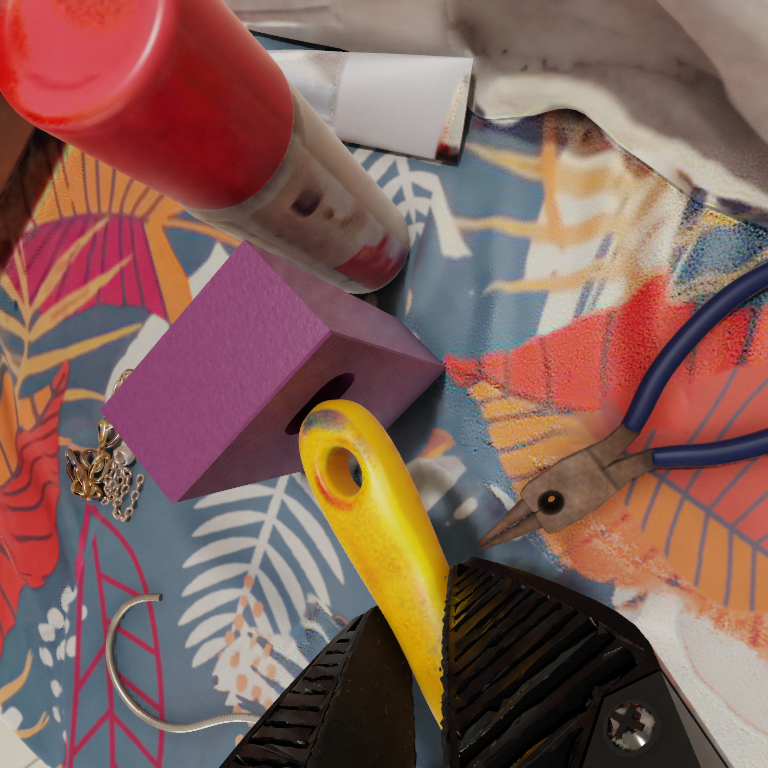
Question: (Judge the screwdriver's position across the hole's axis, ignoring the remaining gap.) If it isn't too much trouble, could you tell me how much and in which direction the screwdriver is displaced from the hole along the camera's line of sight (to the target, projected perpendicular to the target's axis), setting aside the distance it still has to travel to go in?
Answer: 10 mm toward the camera
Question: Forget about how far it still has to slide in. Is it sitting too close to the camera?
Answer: Yes
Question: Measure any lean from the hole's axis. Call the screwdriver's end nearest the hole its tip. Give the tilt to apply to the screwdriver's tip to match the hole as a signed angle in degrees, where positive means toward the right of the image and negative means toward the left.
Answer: -15°
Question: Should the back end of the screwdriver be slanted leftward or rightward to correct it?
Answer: It should be slanted rightward.
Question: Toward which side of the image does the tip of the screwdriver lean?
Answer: Right
